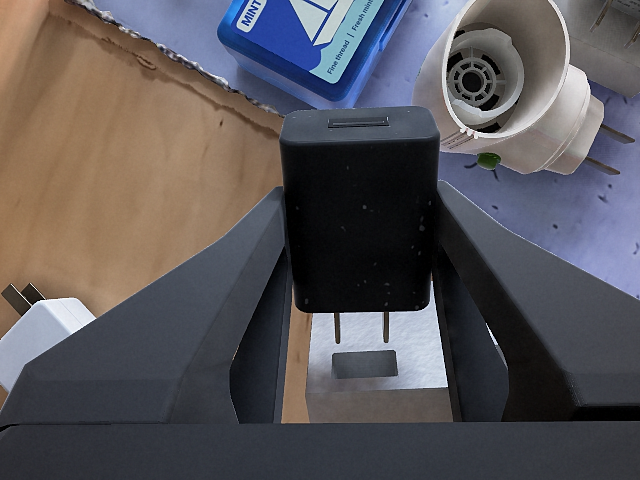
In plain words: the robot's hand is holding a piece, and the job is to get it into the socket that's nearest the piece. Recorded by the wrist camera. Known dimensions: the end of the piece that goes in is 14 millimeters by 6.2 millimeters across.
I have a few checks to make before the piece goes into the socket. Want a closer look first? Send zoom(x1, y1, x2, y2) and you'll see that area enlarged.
zoom(250, 170, 490, 410)
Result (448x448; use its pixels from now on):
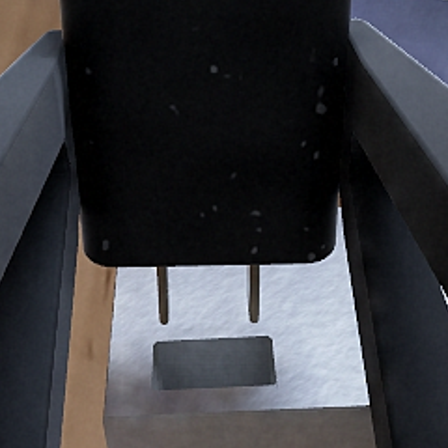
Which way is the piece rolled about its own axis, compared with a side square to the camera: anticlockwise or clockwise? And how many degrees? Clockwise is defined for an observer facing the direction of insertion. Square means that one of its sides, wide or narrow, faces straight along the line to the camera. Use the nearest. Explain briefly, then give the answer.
Across its leading end, its midline runs from (159, 311) to (257, 309)
Square to the camera, that would run from (159, 310) to (257, 310)
So it's rolled about 1° anticlockwise
So: 1° anticlockwise
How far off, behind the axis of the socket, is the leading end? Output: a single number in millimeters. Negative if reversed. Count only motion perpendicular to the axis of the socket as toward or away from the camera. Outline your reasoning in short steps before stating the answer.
Leading end at (208, 310), socket at (212, 362)
Gap along the axis ≈ 10.7 mm
Pushed straight in, it lands at (213, 365)
Its miss has a component of 3.2 px toward the viewer
Scale that way ≈ 4.81 px/mm
Offset = 3.2 / 4.81 = 0.7 mm
So: -0.7
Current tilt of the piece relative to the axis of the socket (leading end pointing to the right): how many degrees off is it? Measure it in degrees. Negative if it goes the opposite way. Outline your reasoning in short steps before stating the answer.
Leading end at (208, 310)
30 mm back along its center line: (205, 132)
If it were straight, that would be at (192, 132)
The difference has a component of 13.4 px to the right
At about 7.84 px/mm, that's 13.4 / 7.84 = 1.7 mm
Its tail end leans asin(1.7 / 30) = 3° that way, so its leading end points to the left
So: -3
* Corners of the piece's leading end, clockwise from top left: (159, 297), (256, 295), (259, 324), (159, 326)
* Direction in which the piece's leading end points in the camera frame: [0.05, 0.85, 0.53]
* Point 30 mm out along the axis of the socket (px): (197, 197)
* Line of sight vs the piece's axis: 48°
